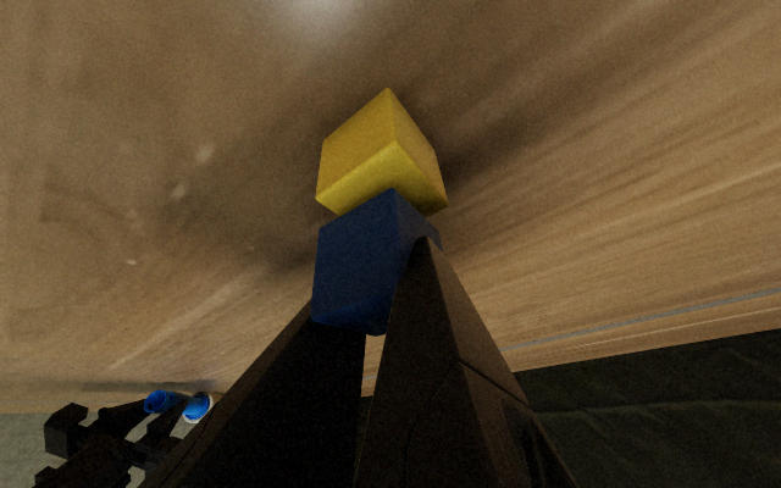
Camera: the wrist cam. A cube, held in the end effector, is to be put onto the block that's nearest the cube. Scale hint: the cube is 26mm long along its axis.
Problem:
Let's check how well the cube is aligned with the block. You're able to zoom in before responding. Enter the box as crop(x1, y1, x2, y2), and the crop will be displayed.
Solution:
crop(230, 80, 510, 360)
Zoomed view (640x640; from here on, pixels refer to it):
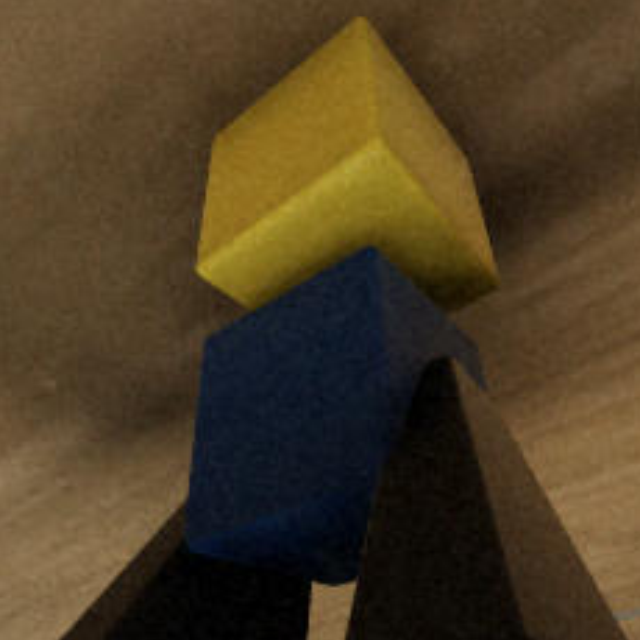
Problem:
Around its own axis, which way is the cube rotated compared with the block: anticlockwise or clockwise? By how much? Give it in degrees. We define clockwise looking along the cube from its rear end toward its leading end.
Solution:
0°
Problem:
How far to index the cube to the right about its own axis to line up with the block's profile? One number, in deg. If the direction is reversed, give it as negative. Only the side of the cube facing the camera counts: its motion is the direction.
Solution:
0
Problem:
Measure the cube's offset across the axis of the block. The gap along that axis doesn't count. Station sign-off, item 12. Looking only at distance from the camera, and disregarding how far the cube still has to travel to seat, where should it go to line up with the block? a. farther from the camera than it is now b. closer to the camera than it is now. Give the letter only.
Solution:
b
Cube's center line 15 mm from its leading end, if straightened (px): (351, 447)
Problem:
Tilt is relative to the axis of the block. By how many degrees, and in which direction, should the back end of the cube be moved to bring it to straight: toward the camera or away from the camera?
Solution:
3°, toward the camera
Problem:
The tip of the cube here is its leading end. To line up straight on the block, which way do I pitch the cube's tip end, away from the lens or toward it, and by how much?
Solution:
Away from the lens, 3°
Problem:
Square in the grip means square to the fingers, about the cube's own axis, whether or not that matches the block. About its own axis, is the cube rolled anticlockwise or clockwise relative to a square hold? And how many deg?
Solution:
0°
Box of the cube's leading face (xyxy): [200, 238, 480, 408]
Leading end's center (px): (345, 340)
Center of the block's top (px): (354, 282)
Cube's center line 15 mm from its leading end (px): (350, 450)
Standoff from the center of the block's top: 4.4 mm
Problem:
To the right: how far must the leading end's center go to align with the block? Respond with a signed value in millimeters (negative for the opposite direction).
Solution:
1.6
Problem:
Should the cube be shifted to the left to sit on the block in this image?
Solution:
No
